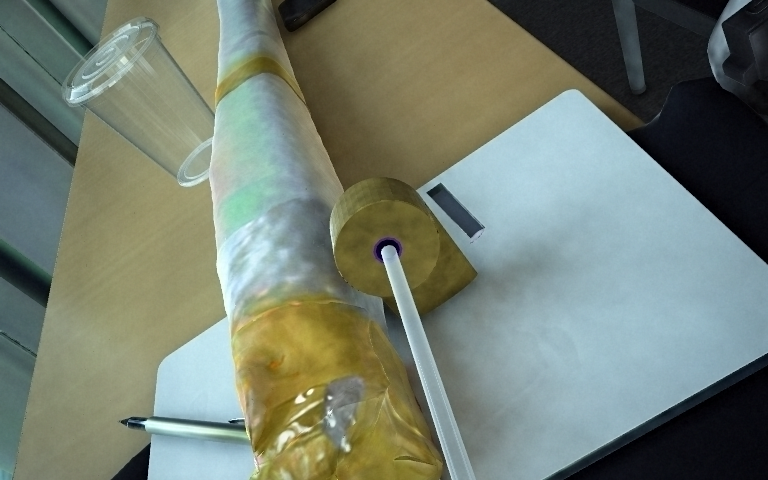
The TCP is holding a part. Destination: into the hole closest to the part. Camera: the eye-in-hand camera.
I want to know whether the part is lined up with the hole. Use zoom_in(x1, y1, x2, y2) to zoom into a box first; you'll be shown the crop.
zoom_in(350, 210, 450, 310)
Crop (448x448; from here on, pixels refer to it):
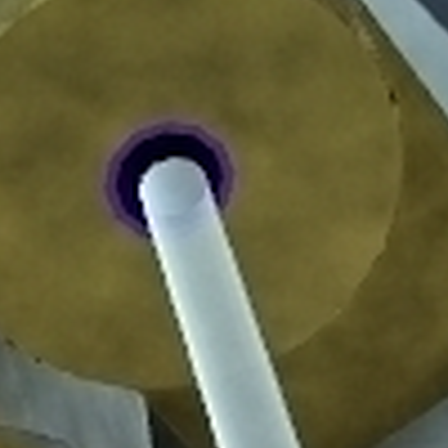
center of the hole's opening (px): (169, 181)
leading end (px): (173, 187)
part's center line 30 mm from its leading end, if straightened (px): (227, 355)

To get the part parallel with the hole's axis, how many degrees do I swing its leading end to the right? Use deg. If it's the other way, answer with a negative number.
0

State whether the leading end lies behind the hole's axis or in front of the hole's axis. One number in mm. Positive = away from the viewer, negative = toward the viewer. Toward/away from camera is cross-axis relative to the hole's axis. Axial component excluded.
-3.6

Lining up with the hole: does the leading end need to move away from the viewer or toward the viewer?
away
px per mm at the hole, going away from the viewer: 10.0
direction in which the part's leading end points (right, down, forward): [-0.17, -0.51, 0.84]

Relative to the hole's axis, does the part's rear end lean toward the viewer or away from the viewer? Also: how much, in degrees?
away, 7°

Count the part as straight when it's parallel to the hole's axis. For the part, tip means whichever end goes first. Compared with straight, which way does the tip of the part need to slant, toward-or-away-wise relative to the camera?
Away from the camera
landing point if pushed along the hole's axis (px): (160, 146)
